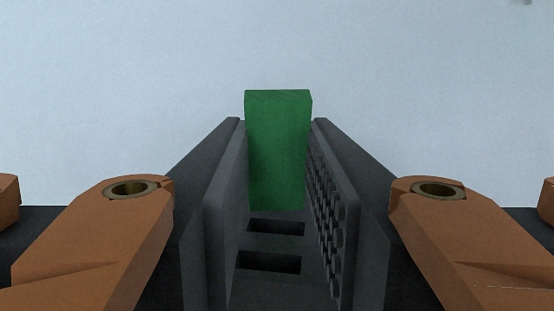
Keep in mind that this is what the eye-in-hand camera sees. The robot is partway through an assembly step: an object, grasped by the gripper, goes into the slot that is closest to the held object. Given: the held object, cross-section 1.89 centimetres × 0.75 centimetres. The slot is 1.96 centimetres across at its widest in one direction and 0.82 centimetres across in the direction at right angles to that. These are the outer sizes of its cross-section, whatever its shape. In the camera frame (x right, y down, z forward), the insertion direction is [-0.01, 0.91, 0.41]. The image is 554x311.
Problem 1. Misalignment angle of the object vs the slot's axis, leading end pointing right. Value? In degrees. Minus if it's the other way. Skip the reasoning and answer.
0
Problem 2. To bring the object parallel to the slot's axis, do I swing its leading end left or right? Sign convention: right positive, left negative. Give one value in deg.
0
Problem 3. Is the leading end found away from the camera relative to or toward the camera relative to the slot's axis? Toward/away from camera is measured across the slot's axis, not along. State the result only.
Away
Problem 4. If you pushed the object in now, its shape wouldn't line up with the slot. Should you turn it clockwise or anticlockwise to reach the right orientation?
Turn it clockwise.
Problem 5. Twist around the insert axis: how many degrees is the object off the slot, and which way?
10°, counterclockwise
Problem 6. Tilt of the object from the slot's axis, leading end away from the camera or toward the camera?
Away
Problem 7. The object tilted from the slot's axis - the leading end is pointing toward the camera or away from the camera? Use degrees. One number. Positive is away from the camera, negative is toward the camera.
12
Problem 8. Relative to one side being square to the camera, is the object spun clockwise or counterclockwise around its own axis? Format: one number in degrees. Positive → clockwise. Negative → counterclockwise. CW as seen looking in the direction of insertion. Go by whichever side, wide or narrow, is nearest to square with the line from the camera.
-3
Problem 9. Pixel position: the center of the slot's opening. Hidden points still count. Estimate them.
(276, 226)
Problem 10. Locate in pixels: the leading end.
(275, 203)
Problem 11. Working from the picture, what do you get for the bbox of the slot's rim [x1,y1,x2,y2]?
[245, 217, 305, 236]
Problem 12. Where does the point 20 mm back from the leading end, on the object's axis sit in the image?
(276, 158)
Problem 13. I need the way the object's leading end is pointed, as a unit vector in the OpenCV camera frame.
[-0.01, 0.81, 0.59]
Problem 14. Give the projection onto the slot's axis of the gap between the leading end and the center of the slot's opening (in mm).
5.5
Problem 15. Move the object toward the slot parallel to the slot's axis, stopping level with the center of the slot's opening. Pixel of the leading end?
(275, 216)
